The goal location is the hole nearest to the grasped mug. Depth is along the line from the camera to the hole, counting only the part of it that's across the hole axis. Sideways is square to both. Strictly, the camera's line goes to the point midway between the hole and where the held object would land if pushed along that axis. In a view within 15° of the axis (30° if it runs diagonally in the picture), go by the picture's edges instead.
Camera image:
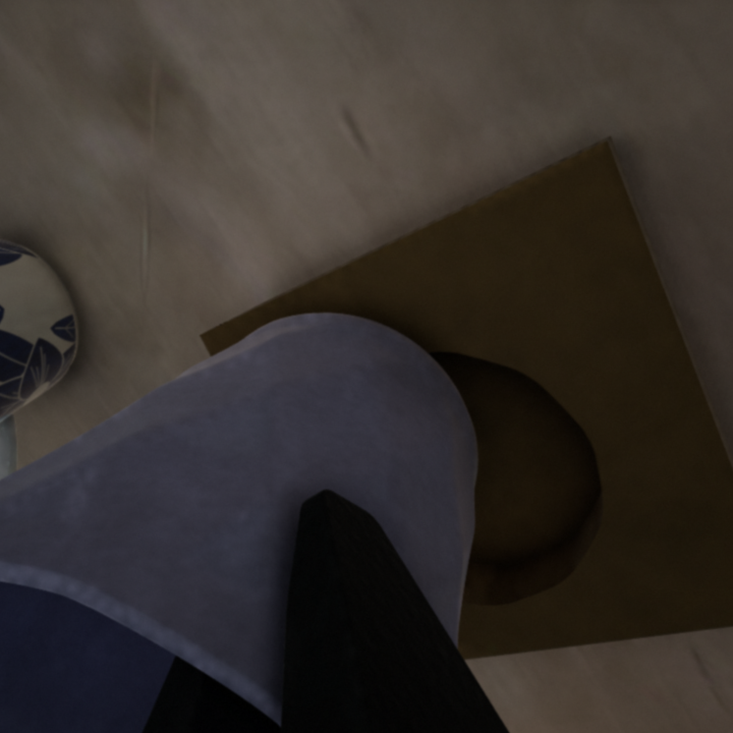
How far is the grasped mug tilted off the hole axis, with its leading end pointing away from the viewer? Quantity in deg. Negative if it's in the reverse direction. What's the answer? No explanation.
-1

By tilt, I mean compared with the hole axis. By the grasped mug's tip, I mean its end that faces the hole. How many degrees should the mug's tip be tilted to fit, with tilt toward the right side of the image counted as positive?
5°

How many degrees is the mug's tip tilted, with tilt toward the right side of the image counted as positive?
-5°

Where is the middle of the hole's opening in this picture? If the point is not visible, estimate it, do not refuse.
(452, 487)

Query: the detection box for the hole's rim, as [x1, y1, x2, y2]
[323, 352, 601, 604]

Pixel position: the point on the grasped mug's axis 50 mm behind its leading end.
(260, 566)

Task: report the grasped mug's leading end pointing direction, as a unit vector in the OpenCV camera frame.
[0.28, -0.41, 0.87]

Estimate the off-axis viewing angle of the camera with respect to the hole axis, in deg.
33°

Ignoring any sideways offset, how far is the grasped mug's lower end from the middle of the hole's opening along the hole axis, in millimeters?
5.7 mm

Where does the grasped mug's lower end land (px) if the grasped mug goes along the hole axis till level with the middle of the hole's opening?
(350, 428)

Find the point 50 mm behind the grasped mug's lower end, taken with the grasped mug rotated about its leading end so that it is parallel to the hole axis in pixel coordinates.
(242, 551)
